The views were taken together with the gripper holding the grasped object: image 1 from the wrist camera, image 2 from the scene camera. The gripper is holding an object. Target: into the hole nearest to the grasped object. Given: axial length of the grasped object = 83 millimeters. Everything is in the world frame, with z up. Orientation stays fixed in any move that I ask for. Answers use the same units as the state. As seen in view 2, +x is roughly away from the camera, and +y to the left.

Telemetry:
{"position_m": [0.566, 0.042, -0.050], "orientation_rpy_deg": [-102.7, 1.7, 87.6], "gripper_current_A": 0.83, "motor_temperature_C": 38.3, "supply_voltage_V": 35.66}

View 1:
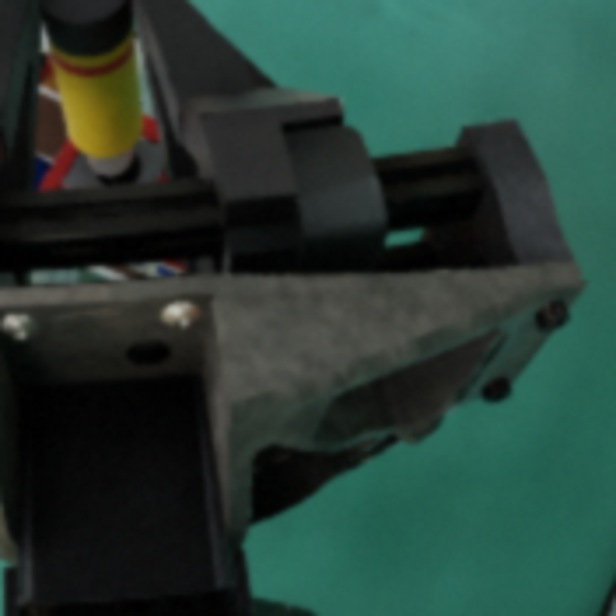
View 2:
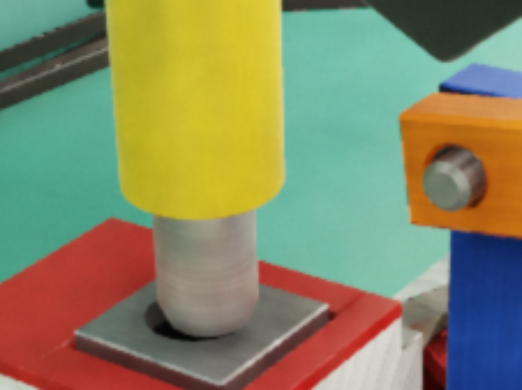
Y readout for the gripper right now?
0.042 m
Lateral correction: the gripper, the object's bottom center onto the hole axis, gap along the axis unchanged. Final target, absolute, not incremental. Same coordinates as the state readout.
[0.568, 0.044, -0.050]
